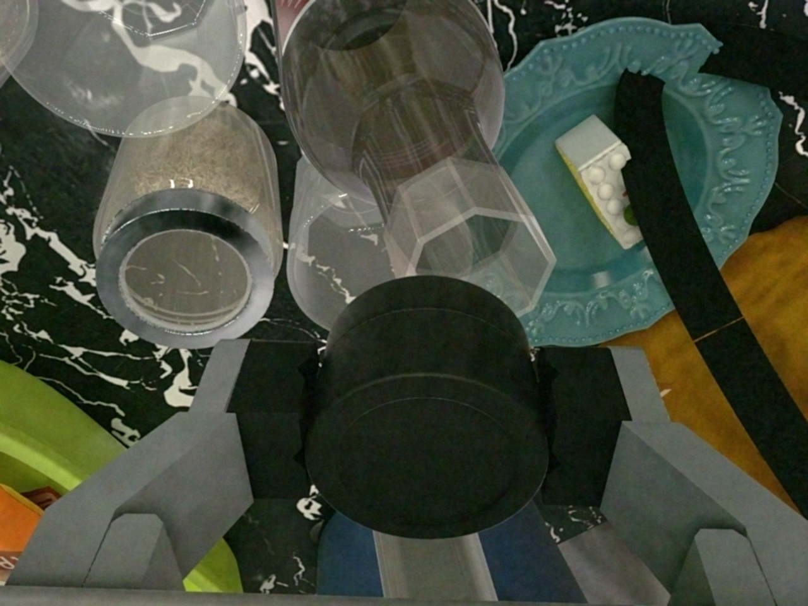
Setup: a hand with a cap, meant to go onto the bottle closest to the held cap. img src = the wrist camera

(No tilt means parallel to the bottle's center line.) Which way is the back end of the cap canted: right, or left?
It's canted left.

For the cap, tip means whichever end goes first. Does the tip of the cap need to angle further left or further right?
Further left

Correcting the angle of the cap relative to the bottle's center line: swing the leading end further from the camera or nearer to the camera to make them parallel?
nearer

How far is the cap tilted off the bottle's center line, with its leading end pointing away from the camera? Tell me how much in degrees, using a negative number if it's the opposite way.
+6
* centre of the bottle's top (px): [479, 276]
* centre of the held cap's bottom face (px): [427, 358]
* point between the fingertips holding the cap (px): [427, 369]
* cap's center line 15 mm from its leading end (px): [426, 423]
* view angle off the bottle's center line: 39°
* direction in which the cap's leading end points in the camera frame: [0.04, -0.57, 0.82]
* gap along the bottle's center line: 16.7 mm
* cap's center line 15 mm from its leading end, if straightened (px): [448, 425]
